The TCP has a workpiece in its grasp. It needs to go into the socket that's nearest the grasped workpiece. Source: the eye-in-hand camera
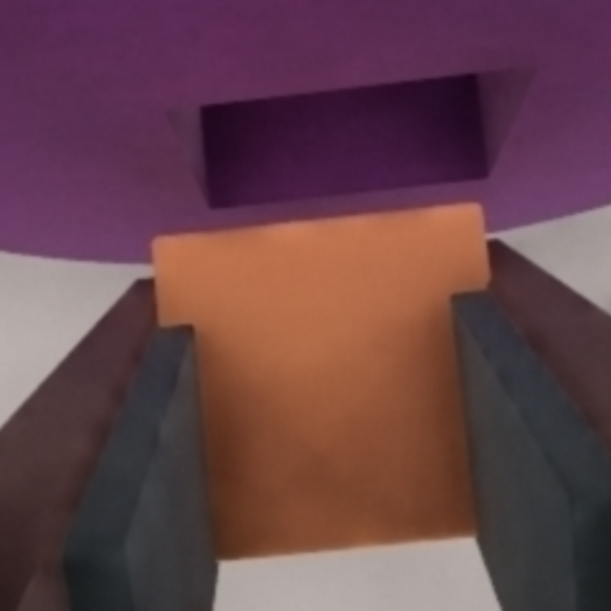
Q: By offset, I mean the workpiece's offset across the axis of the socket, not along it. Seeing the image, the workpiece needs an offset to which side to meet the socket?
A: The right

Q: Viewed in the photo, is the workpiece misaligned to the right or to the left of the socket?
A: Left

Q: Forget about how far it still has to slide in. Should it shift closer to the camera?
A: Yes

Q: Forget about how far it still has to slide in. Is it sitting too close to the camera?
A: No

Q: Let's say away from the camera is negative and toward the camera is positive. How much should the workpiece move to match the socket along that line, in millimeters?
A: +4 mm
